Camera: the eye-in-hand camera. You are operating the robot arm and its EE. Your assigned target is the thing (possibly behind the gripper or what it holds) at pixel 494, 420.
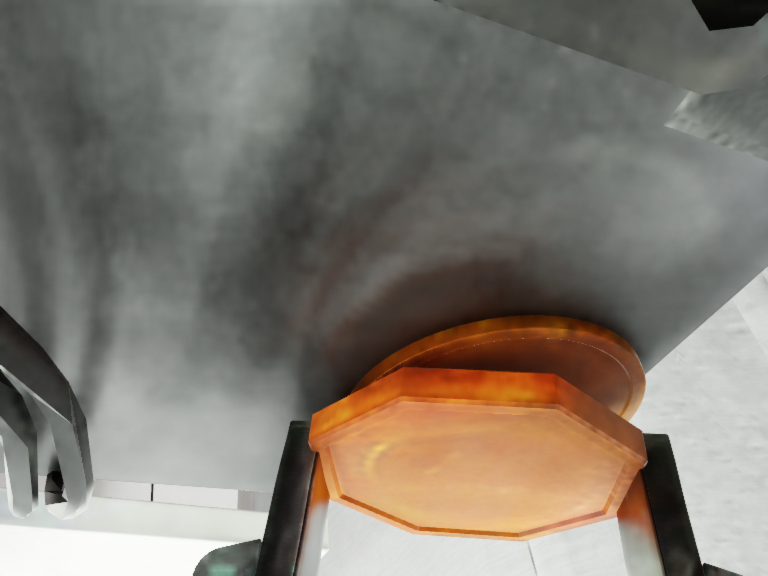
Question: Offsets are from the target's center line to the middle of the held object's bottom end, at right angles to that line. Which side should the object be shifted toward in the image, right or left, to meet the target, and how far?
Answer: Right, 6.0 mm
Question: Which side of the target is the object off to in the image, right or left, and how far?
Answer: Left, 6.0 mm
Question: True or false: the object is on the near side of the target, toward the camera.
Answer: True
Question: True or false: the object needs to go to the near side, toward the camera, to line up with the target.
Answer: False
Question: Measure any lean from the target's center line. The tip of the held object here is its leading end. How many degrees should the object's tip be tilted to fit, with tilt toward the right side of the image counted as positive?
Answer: -10.5°
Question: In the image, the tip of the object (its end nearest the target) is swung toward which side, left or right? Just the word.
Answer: right
